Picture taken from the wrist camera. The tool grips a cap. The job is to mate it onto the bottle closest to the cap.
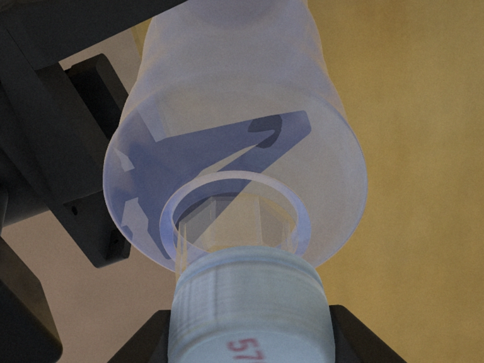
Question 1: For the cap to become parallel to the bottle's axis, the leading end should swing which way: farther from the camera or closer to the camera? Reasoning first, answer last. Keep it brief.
Leading end at [248, 292]
10 mm back along its center line: [250, 332]
If it were straight, that would be at [250, 330]
The difference has a component of 3.1 px farther from the camera
At about 3.17 px/mm, that's 3.1 / 3.17 = 1.0 mm
Its rear end leans asin(1.0 / 10) = 6° that way, so its leading end points closer to the camera
So: farther
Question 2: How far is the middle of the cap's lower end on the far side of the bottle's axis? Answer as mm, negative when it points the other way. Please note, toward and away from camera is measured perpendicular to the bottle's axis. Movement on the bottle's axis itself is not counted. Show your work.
Leading end at [248, 292], bottle at [235, 284]
Gap along the axis ≈ 1.9 mm
Pushed straight on, it lands at [248, 286]
Its miss has a component of 2.2 px farther from the camera
Scale that way ≈ 3.16 px/mm
Offset = 2.2 / 3.16 = 0.7 mm
So: +0.7
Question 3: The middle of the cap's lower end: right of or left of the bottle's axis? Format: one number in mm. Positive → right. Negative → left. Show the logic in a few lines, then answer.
Leading end at [248, 292], bottle at [235, 284]
Gap along the axis ≈ 1.9 mm
Pushed straight on, it lands at [248, 286]
Its miss has a component of 13.3 px right
Scale that way ≈ 4.55 px/mm
Offset = 13.3 / 4.55 = 2.9 mm
So: +2.9
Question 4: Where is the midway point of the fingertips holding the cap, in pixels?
[250, 330]
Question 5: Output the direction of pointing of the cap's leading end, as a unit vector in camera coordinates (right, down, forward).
[-0.02, -0.67, 0.74]
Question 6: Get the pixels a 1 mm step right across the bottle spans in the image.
4.6
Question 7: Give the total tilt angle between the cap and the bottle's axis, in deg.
6
